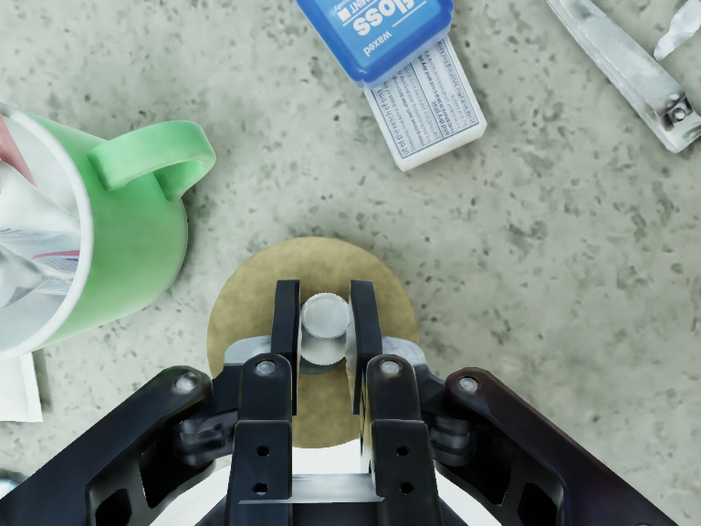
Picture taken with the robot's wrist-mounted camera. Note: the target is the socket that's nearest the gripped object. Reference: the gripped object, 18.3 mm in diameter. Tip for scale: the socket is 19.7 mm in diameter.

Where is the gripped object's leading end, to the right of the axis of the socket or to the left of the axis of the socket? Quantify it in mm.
Right, 3.3 mm
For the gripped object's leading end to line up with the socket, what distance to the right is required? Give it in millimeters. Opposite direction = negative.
-3.3
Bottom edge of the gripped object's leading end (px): (323, 366)
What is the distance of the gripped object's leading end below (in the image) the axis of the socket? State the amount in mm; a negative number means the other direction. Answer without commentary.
0.6
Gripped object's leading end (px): (323, 338)
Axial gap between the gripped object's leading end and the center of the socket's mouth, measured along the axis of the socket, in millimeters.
Unclear from nearly end-on: about 0 to 16 mm. A look from the side would settle it.
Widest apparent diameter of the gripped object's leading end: 57 px
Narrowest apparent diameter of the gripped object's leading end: 54 px
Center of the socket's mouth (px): (313, 337)
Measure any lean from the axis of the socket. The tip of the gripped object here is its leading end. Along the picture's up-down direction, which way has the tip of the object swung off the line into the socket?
Downward
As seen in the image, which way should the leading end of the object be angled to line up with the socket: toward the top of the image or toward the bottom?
top
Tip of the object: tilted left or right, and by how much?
Left by 2°
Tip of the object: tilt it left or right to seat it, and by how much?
Right by 2°
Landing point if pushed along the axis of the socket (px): (323, 339)
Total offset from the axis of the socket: 3.3 mm
